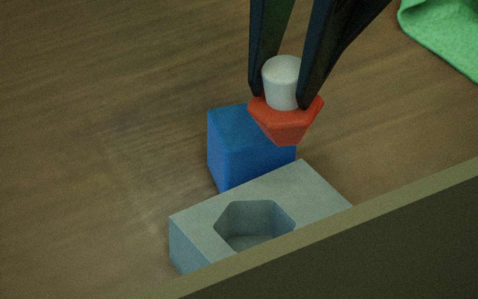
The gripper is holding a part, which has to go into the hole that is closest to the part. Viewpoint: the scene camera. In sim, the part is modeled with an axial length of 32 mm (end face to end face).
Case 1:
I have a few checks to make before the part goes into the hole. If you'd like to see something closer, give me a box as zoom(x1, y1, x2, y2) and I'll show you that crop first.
zoom(160, 30, 420, 290)
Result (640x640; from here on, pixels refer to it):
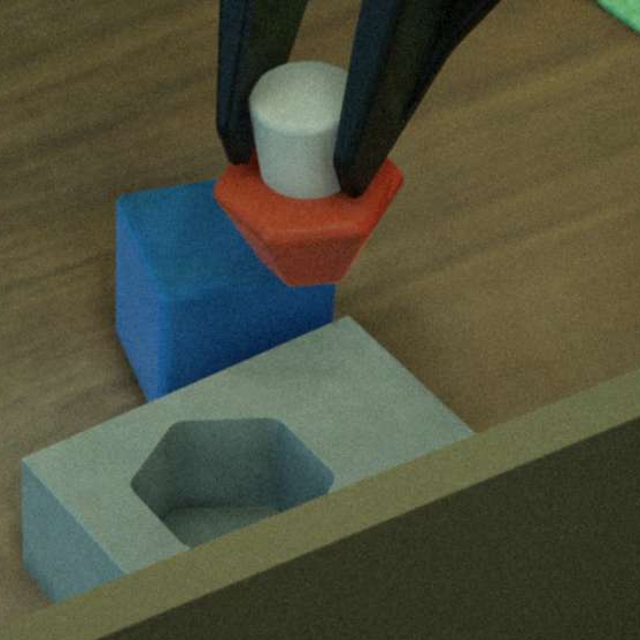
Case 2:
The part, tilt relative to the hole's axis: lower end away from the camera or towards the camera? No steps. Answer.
away
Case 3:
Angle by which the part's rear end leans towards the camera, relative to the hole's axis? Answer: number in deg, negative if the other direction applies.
+2
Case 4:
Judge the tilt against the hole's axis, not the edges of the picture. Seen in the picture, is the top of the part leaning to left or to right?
left
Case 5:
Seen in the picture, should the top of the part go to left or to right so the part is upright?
right
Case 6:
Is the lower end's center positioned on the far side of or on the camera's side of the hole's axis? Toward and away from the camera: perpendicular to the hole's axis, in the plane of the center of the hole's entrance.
far side
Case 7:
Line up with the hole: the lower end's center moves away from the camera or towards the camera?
towards
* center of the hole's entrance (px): (232, 481)
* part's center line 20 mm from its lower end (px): (307, 157)
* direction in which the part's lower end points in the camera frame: [0.05, 0.74, 0.67]
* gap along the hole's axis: 24.9 mm
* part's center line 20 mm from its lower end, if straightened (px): (316, 154)
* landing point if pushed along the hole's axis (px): (303, 376)
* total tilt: 4°
